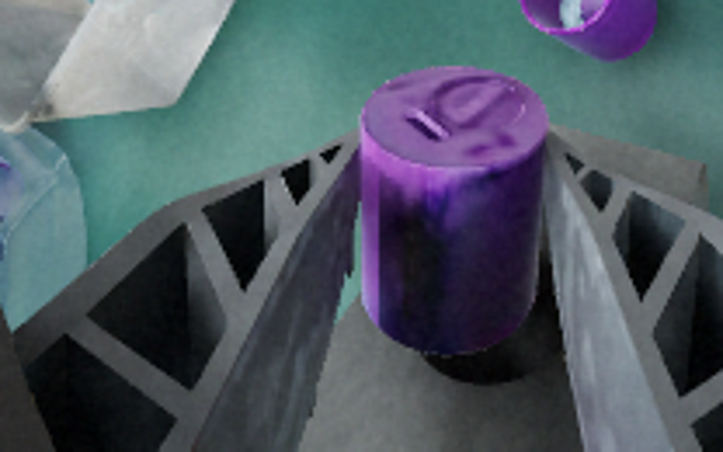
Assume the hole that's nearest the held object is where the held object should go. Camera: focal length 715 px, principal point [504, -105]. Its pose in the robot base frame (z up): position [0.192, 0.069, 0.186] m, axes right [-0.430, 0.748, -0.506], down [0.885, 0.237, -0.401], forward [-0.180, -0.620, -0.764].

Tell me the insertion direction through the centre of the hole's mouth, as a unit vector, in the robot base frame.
[0.66, 0.06, -0.75]
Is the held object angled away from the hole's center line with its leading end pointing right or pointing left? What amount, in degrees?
12.7 degrees left
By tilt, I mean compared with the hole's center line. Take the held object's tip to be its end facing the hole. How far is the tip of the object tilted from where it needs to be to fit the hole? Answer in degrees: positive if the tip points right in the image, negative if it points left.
-12.7°
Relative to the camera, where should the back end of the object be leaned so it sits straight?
Toward the camera
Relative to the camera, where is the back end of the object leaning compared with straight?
Away from the camera
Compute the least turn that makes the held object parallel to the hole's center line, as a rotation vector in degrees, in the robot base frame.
[0, 14, 2]
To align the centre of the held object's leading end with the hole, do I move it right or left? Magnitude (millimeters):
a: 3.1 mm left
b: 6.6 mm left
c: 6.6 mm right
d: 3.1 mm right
c
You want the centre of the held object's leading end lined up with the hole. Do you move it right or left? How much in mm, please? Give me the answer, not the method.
6.6 mm right
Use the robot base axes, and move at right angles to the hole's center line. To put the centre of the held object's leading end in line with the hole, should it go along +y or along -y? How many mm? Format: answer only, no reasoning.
4.6 mm +y
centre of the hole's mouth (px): [495, 290]
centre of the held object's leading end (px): [449, 280]
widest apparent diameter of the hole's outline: 187 px
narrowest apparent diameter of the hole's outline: 164 px
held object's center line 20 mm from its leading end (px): [453, 170]
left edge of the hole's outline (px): [405, 319]
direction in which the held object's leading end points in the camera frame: [-0.05, 0.97, 0.25]
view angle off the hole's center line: 37.4 degrees
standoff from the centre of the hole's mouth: 3.9 mm
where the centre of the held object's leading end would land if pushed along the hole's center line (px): [454, 297]
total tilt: 14.5 degrees
